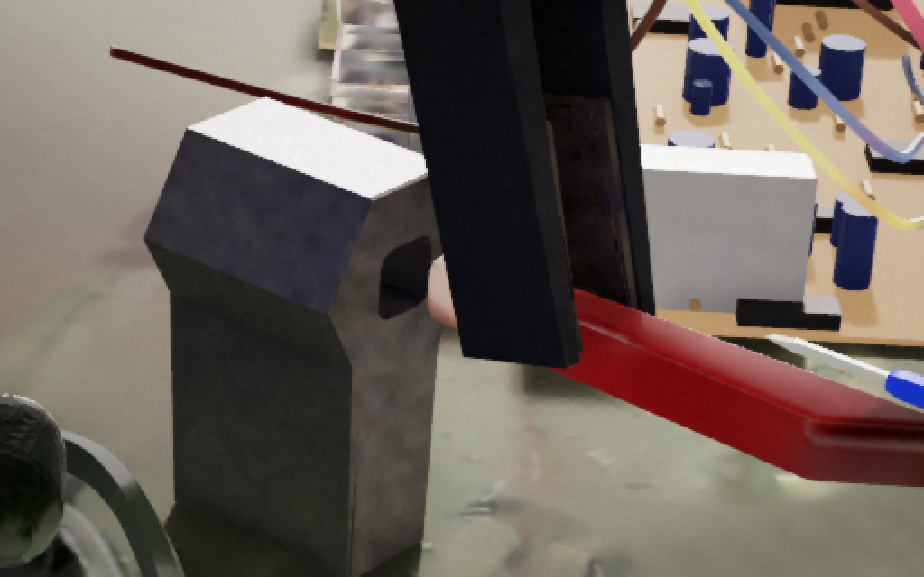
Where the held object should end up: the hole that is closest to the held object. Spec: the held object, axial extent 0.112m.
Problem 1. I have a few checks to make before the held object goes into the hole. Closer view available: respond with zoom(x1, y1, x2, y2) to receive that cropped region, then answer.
zoom(300, 160, 710, 570)
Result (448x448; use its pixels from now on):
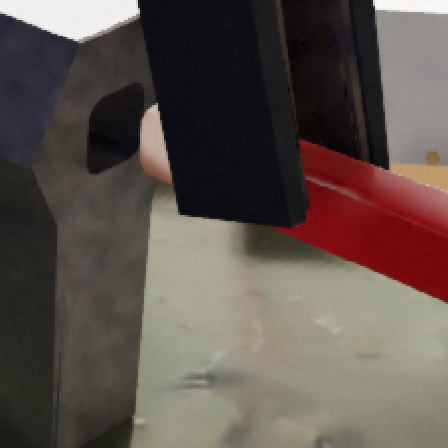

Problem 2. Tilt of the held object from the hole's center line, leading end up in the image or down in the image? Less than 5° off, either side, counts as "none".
none

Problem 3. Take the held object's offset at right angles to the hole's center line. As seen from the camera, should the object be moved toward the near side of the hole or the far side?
near

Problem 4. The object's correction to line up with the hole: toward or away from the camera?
Toward

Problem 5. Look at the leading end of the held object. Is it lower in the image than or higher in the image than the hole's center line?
Higher

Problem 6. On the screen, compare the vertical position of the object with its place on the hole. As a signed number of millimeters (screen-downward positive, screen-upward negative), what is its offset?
-1.6 mm
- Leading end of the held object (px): (149, 132)
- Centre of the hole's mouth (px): (115, 128)
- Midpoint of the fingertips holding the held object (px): (284, 192)
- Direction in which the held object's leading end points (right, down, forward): [-0.79, -0.30, 0.54]
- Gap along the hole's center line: 6.0 mm
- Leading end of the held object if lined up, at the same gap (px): (141, 139)
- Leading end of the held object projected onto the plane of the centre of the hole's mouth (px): (123, 122)
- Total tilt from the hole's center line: 1°
